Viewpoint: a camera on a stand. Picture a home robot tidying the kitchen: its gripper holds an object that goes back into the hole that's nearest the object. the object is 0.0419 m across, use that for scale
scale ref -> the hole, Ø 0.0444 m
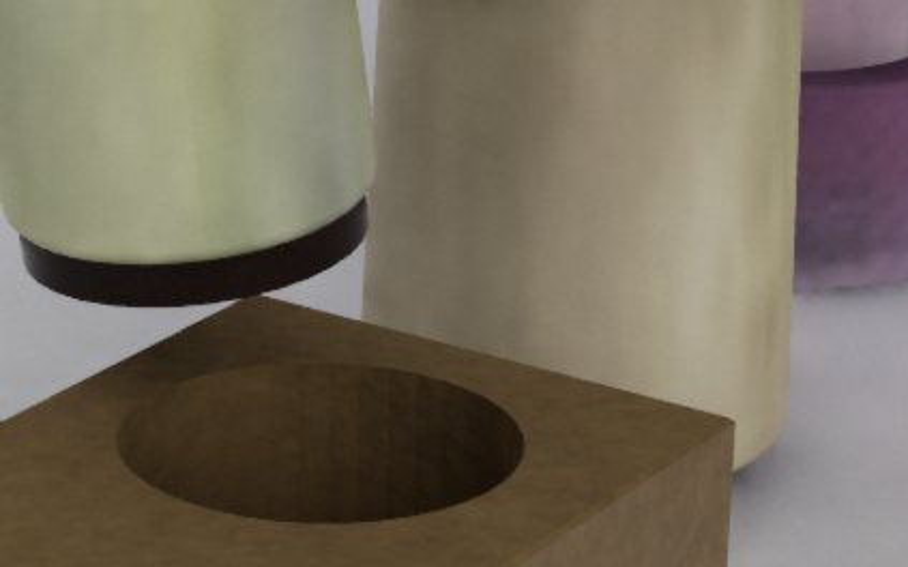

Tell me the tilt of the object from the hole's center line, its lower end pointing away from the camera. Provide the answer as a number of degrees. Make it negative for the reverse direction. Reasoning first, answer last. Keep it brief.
If it were straight, the object would be seen about 69° from end-on
It's seen about 68° from end-on
Its rear end leans 69 - 68 = 1° closer to the camera, so its lower end points farther from the camera
Final answer: 1
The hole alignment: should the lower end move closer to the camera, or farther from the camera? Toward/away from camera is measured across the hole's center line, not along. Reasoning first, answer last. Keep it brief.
Lower end at (196, 237), hole at (321, 439)
Gap along the axis ≈ 14.8 mm
Pushed straight in, it lands at (195, 359)
Its miss has a component of 78.4 px farther from the camera
Scale that way ≈ 3.46 px/mm
Offset = 78.4 / 3.46 = 22.7 mm
Final answer: Closer
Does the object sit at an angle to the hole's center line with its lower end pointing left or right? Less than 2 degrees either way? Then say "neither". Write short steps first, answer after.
Lower end at (196, 237)
20 mm back along its center line: (175, 70)
If it were straight, that would be at (197, 67)
The difference has a component of 21.3 px left
At about 9.11 px/mm, that's 21.3 / 9.11 = 2.3 mm
Its rear end leans asin(2.3 / 20) = 7° that way, so its lower end points right
Final answer: Right
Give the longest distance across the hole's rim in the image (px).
407
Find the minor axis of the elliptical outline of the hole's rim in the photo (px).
160
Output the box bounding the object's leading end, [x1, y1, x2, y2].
[23, 172, 368, 307]
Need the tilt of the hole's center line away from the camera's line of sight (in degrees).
67
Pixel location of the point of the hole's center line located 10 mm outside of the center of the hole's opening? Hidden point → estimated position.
(322, 354)
